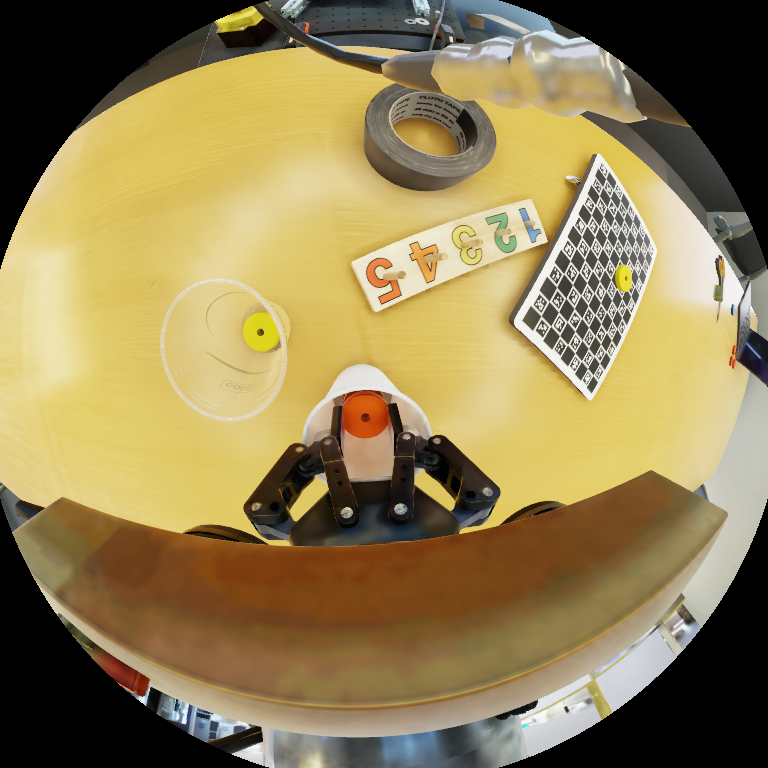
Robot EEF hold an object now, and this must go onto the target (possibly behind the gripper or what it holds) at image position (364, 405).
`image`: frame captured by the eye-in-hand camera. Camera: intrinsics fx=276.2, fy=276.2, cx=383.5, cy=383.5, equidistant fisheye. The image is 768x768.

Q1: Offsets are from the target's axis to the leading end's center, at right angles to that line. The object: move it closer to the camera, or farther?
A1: Farther
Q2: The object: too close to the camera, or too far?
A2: Too close
